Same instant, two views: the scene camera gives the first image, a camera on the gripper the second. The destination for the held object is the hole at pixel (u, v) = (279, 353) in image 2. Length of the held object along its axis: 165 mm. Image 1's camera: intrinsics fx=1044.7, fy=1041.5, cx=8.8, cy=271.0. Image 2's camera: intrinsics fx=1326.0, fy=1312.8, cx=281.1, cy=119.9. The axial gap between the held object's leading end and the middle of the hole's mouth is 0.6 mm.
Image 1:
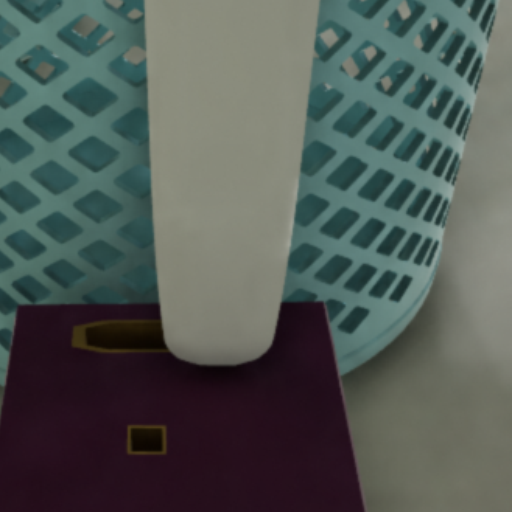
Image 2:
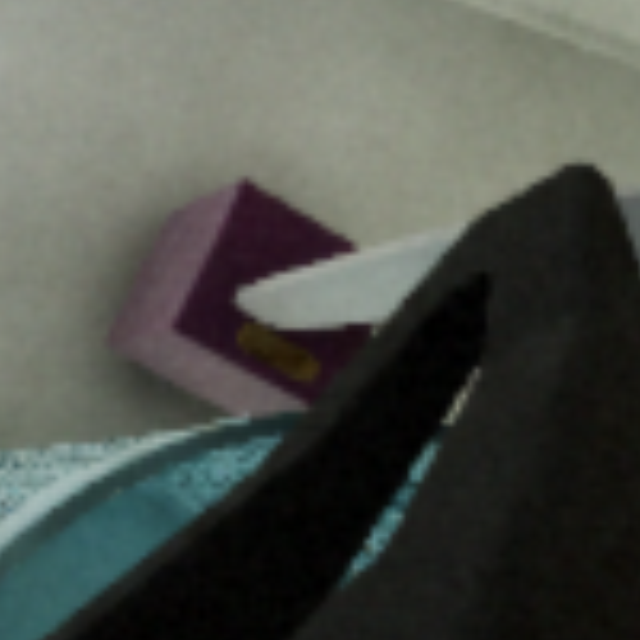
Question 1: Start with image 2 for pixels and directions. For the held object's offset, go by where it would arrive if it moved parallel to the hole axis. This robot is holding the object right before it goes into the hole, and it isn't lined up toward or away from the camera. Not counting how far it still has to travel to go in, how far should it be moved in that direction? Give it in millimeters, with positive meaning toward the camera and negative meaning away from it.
-2.7 mm
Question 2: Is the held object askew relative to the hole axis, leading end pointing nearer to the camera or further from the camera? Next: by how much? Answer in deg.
0°
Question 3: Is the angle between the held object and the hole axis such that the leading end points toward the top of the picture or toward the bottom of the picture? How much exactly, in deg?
up, 1°
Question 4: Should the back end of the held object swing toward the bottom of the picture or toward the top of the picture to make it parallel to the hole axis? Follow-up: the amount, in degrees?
up, 1°
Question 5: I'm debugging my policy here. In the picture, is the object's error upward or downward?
Upward
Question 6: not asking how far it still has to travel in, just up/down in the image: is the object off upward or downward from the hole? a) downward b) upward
b
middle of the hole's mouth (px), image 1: (147, 335)
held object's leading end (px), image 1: (217, 358)
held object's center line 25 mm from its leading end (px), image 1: (222, 108)
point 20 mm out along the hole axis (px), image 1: (141, 151)
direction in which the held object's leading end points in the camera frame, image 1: [0.10, 0.79, 0.60]
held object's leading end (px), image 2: (256, 311)
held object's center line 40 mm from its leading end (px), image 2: (383, 287)
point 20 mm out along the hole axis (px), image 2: (338, 344)
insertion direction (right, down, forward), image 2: [-0.41, 0.21, 0.89]
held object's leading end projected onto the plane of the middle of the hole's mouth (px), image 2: (255, 311)
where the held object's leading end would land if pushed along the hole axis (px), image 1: (217, 363)
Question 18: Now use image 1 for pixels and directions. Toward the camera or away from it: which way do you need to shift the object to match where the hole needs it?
Away
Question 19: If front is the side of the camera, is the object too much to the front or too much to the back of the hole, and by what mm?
Too much to the front, 3.7 mm.
